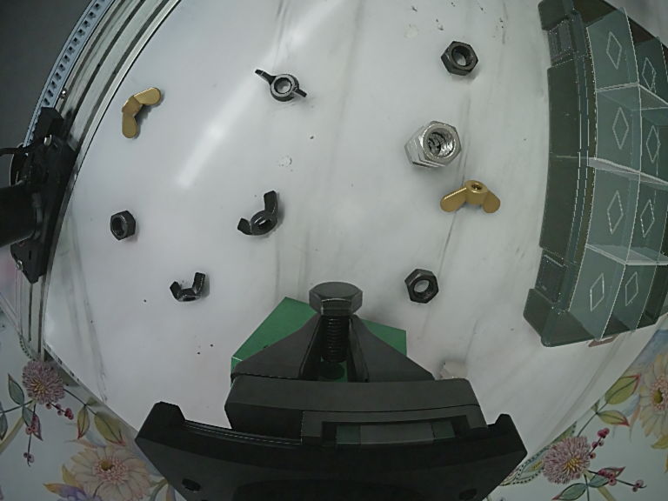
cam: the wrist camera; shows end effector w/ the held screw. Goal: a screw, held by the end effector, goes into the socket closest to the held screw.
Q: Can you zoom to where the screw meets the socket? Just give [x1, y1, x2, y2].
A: [240, 250, 390, 400]
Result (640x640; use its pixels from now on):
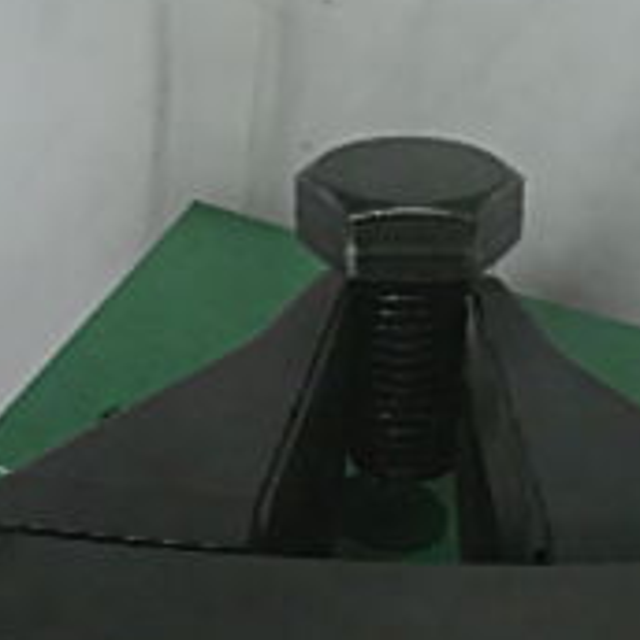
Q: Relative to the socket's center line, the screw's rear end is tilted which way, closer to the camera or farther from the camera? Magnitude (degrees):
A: farther, 2 degrees
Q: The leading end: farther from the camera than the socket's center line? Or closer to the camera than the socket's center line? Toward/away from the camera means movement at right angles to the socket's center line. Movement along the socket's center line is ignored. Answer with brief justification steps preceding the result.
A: Leading end at [407, 456], socket at [387, 511]
Gap along the axis ≈ 11.7 mm
Pushed straight in, it lands at [388, 523]
Its miss has a component of 10.7 px closer to the camera
Scale that way ≈ 4.71 px/mm
Offset = 10.7 / 4.71 = 2.3 mm
Answer: closer
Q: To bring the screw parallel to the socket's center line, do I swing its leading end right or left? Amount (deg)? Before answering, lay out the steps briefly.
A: Leading end at [407, 456]
30 mm back along its center line: [411, 244]
If it were straight, that would be at [461, 256]
The difference has a component of 52.0 px left
At about 8.62 px/mm, that's 52.0 / 8.62 = 6.0 mm
Its rear end leans asin(6.0 / 30) = 12° that way, so its leading end points right
Answer: left, 12 degrees
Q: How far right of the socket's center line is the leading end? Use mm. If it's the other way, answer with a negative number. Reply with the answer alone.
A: +0.5
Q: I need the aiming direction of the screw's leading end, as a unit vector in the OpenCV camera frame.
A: [-0.01, 0.97, 0.23]
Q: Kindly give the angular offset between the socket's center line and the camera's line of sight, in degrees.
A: 50 degrees
